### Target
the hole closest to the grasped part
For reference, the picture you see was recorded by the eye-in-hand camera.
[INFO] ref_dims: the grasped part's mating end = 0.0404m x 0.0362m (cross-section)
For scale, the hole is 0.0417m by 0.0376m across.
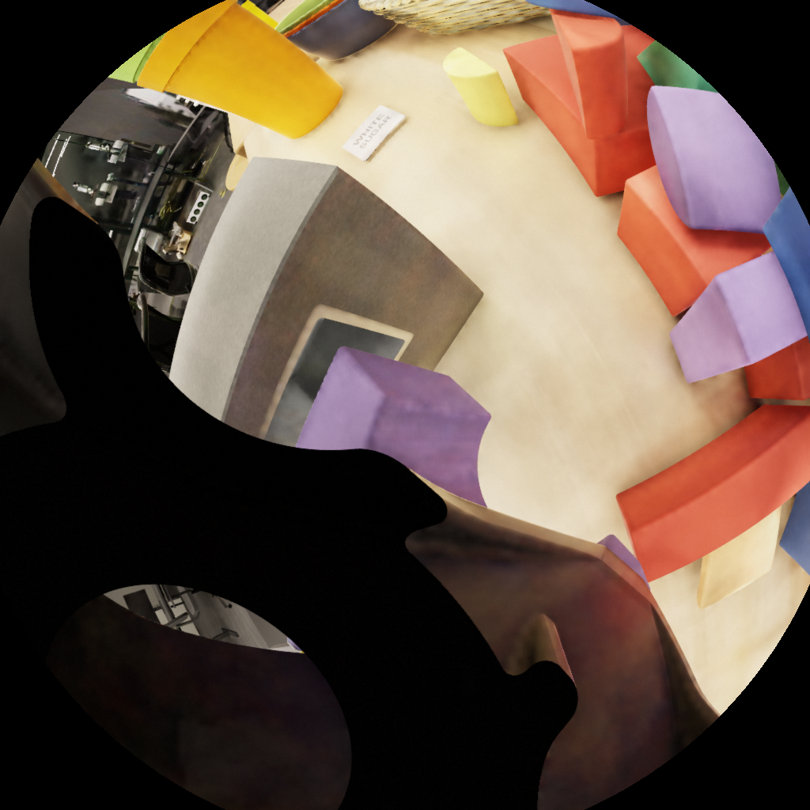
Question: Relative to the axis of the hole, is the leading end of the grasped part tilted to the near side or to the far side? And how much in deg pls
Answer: Far side, 15 deg

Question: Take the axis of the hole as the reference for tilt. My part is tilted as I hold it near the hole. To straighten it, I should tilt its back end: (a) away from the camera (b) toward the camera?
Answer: a

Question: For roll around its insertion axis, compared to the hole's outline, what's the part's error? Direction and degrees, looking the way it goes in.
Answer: Counterclockwise 3°

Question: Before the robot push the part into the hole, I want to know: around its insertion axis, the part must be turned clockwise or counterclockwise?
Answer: Clockwise

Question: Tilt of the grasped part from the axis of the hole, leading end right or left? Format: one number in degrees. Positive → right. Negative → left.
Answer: 8

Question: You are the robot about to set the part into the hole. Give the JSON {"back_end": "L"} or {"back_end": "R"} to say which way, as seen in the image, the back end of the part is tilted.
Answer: {"back_end": "L"}

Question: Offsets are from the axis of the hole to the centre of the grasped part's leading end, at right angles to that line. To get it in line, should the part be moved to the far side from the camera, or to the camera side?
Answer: To the far side from the camera, 2 mm.

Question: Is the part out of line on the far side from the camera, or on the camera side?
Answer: On the camera side, 2 mm.
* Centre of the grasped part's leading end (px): (366, 425)
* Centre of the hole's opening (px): (335, 392)
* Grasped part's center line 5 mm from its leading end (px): (375, 438)
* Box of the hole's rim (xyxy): [258, 316, 406, 454]
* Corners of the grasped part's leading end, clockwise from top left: (338, 342), (449, 373), (383, 475), (280, 479)
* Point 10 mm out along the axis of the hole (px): (356, 415)
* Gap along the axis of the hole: 15 mm
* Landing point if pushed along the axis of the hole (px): (332, 391)
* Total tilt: 17 deg
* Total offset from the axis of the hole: 2 mm
